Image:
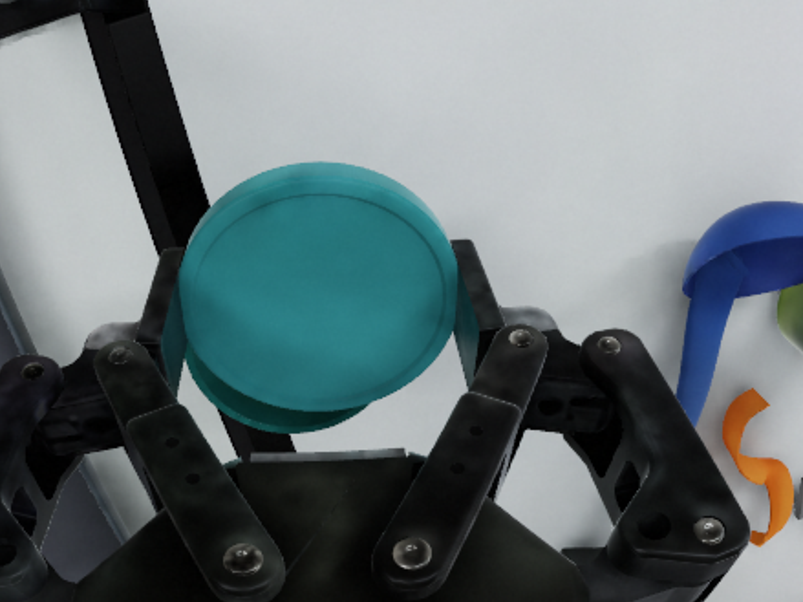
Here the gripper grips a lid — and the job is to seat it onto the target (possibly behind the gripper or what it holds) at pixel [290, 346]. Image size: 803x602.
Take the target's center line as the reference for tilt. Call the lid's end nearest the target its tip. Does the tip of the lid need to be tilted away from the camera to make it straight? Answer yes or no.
yes

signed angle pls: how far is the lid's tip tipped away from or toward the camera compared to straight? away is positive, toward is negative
-10°

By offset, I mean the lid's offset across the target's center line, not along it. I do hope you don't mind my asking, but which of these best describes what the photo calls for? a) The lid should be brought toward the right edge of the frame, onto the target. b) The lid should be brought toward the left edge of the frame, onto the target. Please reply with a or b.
b

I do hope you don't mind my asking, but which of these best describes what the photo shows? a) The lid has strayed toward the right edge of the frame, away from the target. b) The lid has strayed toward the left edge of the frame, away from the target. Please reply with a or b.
a

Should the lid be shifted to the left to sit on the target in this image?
Yes

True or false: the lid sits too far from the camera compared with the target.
False

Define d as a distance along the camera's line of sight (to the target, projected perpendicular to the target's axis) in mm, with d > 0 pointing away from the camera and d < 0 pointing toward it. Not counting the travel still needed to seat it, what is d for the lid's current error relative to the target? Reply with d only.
-28.0

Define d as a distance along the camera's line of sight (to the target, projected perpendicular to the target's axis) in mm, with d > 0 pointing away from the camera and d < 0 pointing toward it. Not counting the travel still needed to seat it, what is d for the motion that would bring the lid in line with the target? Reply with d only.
28.0
